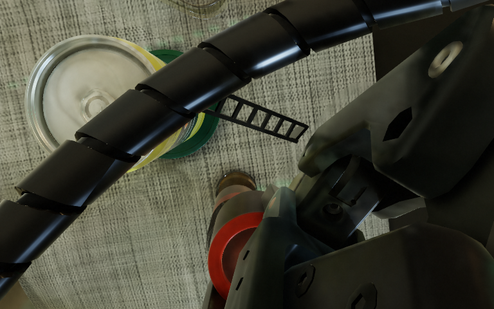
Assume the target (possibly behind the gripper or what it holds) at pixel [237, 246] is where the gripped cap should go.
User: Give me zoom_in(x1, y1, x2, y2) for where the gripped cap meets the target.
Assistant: zoom_in(160, 109, 360, 309)
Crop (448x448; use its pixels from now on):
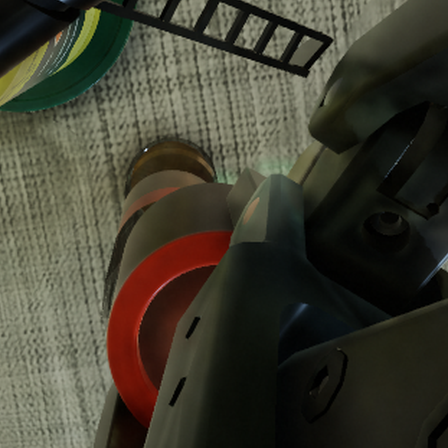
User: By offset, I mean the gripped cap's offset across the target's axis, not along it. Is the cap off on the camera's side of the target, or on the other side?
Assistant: the camera's side
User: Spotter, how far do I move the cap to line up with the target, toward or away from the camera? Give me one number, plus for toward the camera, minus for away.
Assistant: -12.3 mm
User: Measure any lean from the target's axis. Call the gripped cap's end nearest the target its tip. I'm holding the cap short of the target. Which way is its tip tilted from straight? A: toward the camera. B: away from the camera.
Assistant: B
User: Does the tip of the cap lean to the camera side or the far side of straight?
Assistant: It leans to the far side, by 3.7°.
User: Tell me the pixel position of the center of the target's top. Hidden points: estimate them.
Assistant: [172, 307]
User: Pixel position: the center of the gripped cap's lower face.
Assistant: [213, 272]
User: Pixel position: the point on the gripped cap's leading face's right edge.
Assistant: [306, 267]
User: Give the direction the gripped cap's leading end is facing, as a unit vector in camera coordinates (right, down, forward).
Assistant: [0.00, -0.07, 1.00]
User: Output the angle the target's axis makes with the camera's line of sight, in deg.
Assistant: 22.8
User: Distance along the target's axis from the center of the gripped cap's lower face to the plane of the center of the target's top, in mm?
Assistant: 12.6 mm
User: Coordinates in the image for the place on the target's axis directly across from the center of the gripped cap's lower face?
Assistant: [172, 331]
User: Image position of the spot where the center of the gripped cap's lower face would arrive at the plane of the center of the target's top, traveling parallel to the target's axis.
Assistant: [211, 253]
